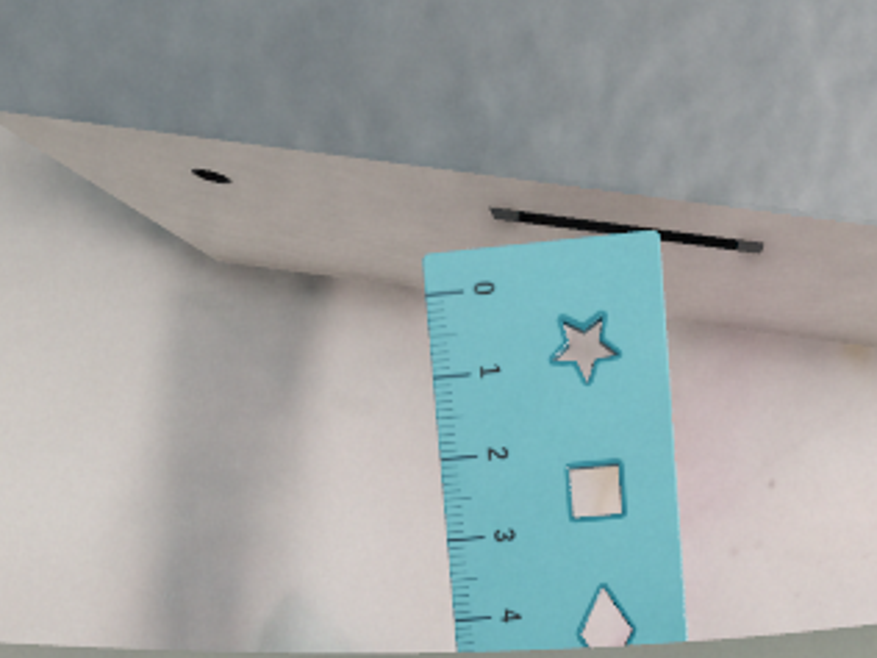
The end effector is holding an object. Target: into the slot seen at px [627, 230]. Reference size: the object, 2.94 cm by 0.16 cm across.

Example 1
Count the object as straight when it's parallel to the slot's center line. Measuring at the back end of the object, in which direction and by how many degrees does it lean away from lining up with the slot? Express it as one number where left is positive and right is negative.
-10.8°
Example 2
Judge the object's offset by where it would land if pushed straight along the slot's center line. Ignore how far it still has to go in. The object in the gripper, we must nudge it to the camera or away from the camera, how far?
Away from the camera, 19.2 mm.
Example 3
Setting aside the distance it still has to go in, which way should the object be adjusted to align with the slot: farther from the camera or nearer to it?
Farther
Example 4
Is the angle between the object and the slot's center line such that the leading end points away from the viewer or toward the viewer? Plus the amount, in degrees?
13.7 degrees away
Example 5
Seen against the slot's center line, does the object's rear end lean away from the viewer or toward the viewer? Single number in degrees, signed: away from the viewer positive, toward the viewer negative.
-13.7
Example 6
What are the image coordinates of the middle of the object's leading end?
[540, 244]
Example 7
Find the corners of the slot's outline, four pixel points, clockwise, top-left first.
[513, 211], [740, 240], [736, 250], [517, 221]
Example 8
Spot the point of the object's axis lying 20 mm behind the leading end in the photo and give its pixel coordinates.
[553, 409]
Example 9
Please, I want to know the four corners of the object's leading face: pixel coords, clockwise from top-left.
[421, 253], [659, 228], [658, 235], [424, 260]
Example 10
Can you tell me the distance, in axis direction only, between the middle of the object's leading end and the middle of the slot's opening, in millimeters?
8.4
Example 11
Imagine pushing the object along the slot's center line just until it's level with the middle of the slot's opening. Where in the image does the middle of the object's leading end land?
[547, 166]
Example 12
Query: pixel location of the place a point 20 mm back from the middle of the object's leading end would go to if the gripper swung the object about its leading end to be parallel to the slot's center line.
[523, 417]
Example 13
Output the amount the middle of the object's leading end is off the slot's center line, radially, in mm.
22.2
